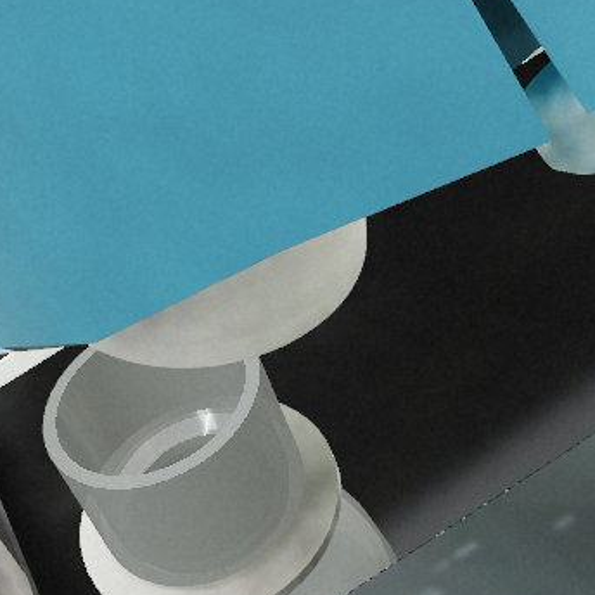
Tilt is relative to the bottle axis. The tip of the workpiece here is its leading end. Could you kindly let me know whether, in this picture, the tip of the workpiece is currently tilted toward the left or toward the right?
The tip is tilted toward the left.
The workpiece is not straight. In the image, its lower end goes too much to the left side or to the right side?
left
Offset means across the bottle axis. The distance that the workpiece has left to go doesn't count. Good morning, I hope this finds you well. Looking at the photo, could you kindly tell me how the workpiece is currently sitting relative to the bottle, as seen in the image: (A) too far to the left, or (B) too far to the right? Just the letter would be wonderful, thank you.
B
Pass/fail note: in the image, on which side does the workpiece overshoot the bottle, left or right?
Right
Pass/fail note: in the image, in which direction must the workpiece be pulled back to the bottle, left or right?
Left
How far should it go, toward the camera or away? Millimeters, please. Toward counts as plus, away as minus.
-12.0 mm
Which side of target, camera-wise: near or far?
Near.
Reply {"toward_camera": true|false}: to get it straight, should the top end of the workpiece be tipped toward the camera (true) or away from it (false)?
{"toward_camera": false}
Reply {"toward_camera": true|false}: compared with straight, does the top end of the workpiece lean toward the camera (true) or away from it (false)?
{"toward_camera": true}
